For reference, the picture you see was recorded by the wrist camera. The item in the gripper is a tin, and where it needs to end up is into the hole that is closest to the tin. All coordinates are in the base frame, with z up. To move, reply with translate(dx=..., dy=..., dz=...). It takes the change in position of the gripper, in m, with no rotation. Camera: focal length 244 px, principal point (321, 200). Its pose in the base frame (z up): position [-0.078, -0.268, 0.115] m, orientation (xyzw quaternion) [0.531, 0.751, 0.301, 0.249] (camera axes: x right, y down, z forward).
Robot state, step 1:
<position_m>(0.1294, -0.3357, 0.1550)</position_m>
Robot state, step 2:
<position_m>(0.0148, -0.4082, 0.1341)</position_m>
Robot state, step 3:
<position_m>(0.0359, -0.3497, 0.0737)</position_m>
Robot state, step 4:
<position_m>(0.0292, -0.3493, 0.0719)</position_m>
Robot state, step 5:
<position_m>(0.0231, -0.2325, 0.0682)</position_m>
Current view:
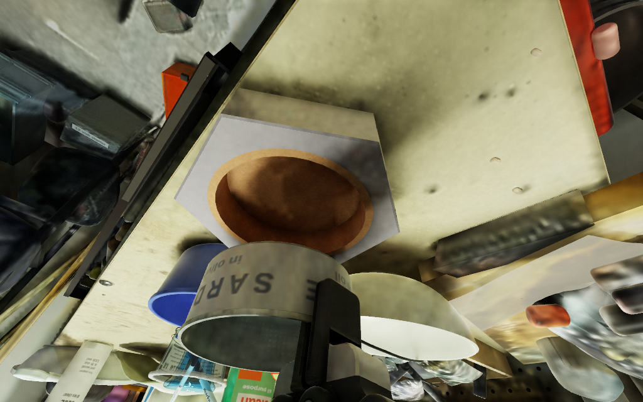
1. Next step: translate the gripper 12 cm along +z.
translate(dx=0.0000, dy=0.0000, dz=0.1200)
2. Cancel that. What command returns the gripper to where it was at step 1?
translate(dx=0.1063, dy=-0.1032, dz=0.0868)
